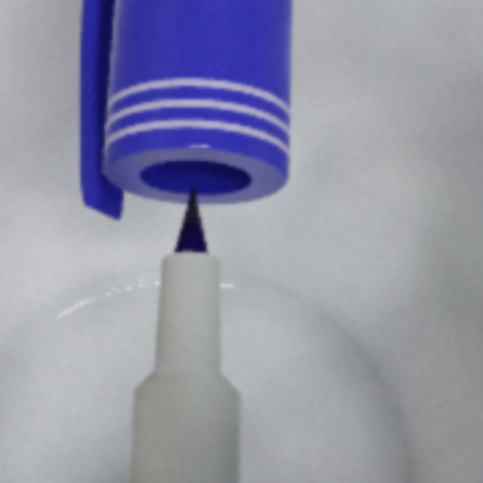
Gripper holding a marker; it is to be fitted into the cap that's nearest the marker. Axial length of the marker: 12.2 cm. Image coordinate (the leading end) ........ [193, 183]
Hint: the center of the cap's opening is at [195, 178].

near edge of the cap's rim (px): [196, 160]
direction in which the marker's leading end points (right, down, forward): [0.03, -0.97, 0.25]
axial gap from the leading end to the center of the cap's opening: 1.5 mm
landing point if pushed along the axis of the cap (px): [194, 168]

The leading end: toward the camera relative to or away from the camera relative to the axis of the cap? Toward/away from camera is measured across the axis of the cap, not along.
toward

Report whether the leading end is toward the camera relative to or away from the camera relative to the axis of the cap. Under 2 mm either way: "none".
toward

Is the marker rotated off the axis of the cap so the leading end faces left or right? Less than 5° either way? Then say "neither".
neither

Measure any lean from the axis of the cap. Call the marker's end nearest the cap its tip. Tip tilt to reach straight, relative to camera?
5° toward the camera.

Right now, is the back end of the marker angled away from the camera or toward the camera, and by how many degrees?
Toward the camera, 5 degrees
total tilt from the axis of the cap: 5°
